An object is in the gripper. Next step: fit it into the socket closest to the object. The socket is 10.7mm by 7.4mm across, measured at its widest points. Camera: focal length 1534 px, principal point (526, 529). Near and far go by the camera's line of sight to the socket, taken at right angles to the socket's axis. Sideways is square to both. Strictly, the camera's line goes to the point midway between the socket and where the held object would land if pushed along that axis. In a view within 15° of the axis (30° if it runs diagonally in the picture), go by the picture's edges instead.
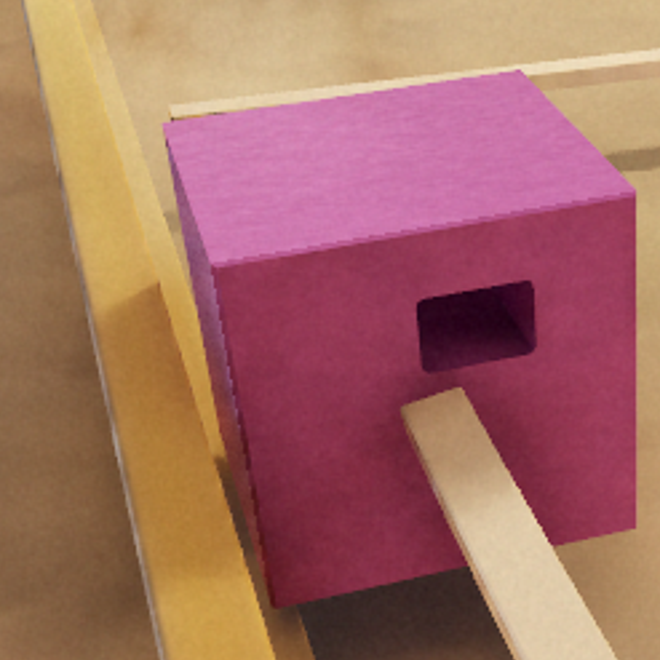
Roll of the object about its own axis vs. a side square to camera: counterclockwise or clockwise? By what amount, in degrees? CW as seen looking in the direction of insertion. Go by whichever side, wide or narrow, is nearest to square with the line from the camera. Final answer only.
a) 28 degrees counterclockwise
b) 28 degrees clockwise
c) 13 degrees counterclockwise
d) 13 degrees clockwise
d
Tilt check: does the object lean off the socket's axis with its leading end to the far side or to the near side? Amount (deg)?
Far side, 2 degrees
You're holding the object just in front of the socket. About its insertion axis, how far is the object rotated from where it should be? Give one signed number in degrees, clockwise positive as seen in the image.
-9°
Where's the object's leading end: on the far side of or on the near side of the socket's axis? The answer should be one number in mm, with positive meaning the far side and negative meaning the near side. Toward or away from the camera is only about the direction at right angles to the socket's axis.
4.1
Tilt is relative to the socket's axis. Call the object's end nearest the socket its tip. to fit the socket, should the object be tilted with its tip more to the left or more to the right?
right
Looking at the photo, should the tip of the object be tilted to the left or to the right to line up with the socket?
To the right.
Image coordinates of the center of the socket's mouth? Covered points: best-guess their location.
(477, 327)
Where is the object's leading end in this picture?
(434, 411)
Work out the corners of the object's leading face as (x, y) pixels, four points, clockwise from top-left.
(398, 407), (461, 384), (469, 414), (407, 437)
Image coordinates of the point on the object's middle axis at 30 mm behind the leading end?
(544, 590)
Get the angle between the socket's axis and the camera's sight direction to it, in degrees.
31 degrees
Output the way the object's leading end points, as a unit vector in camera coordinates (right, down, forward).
[-0.32, -0.50, 0.80]
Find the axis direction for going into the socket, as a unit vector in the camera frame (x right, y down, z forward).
[-0.30, -0.54, 0.78]
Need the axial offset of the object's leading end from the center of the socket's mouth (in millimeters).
1.9 mm
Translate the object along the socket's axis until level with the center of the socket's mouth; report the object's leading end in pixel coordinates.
(428, 401)
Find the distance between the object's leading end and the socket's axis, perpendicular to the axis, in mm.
8.2 mm
